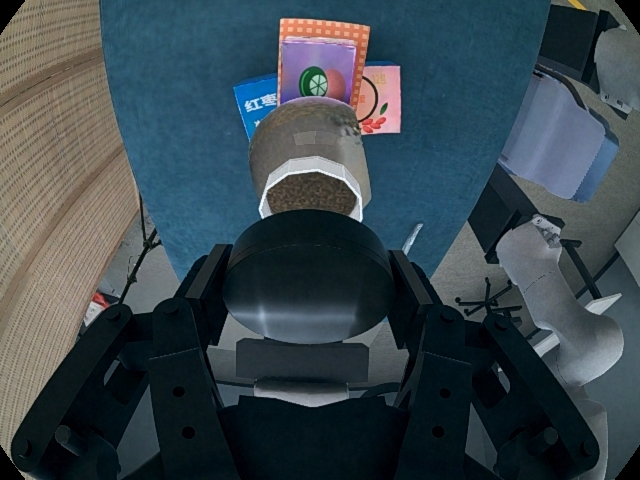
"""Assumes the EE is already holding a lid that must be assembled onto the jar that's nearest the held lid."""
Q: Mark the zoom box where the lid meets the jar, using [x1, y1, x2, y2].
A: [160, 50, 460, 350]
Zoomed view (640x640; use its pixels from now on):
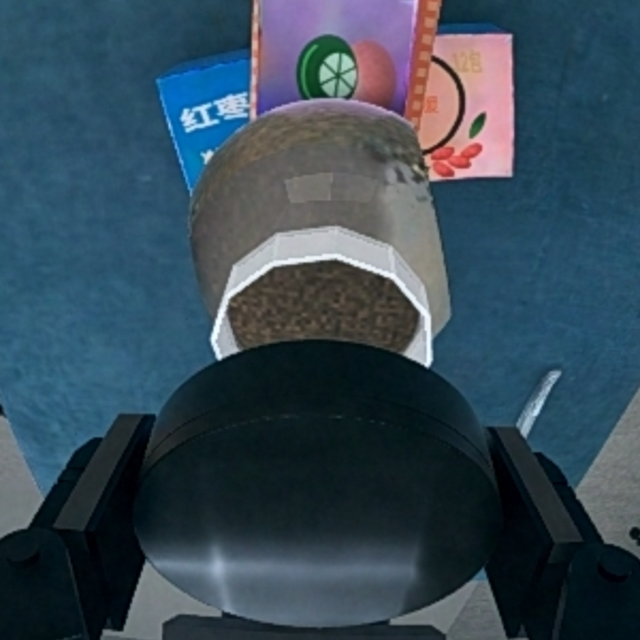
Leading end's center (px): (317, 476)
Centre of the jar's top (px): (322, 350)
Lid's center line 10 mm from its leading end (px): (317, 518)
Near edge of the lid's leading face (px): (321, 337)
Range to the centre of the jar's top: 14.5 cm
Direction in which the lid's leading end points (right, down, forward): [-0.02, -0.67, 0.74]
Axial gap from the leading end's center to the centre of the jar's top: 46.1 mm
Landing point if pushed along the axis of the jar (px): (322, 326)

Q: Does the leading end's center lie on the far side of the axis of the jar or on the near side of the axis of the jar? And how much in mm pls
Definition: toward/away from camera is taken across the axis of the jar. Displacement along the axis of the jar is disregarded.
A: Near side, 7.9 mm

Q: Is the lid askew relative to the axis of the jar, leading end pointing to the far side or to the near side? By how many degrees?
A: Far side, 4 degrees

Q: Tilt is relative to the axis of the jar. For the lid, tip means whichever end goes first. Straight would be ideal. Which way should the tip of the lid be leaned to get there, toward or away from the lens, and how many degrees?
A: Toward the lens, 4°
